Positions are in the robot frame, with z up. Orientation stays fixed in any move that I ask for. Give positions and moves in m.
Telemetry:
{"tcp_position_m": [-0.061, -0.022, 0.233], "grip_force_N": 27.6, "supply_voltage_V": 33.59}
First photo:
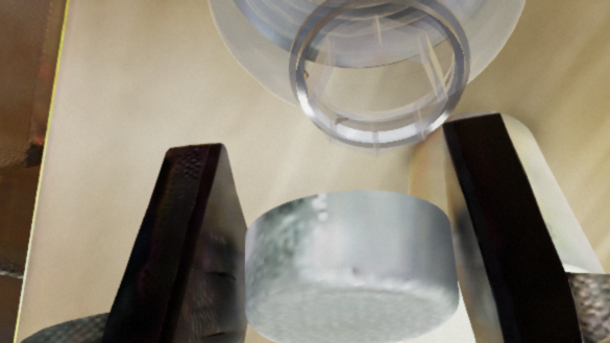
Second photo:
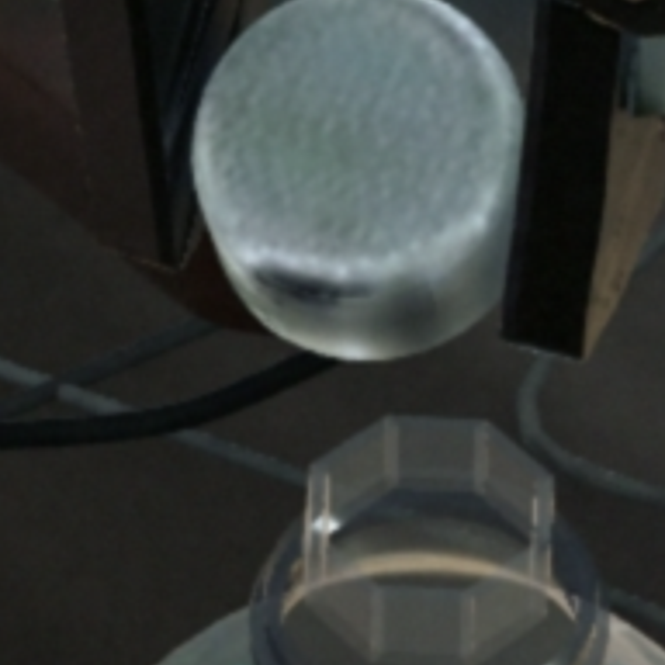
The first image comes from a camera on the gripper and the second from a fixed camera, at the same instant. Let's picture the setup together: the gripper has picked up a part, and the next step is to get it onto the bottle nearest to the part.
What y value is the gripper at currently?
-0.022 m
